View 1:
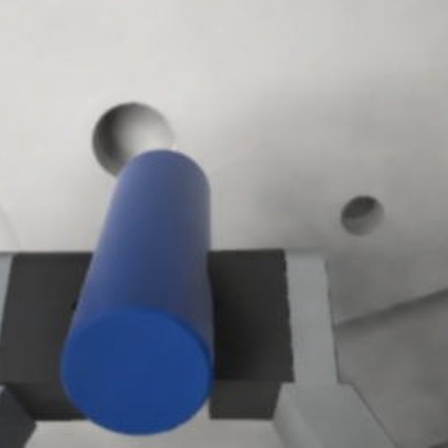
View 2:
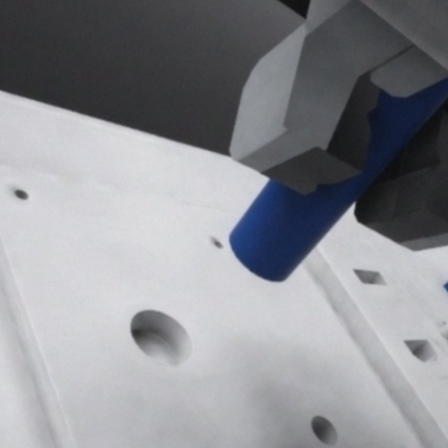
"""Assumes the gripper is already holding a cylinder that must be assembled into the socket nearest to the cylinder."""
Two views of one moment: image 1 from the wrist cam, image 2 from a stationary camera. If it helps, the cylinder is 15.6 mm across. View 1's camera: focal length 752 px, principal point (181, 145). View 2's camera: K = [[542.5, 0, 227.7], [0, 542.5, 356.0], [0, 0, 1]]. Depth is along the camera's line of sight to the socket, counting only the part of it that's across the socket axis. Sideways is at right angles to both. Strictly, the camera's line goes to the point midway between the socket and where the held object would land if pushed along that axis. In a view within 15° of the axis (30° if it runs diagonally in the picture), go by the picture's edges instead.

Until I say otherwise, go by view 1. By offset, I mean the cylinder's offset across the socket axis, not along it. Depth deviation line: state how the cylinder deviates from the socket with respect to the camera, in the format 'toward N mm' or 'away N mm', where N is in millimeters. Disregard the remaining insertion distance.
toward 2.7 mm
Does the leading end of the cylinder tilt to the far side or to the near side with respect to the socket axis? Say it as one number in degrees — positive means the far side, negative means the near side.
0
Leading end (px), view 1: (162, 193)
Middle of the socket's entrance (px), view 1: (133, 143)
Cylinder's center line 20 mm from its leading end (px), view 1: (154, 248)
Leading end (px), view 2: (258, 256)
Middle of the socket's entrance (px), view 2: (163, 336)
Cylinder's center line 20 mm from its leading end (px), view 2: (317, 183)
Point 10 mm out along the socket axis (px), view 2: (183, 310)
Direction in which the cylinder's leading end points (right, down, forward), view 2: [-0.53, 0.59, 0.61]
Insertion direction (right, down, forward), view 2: [-0.53, 0.59, 0.61]
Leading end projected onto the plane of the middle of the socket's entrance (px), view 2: (189, 341)
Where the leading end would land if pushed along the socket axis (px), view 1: (170, 137)
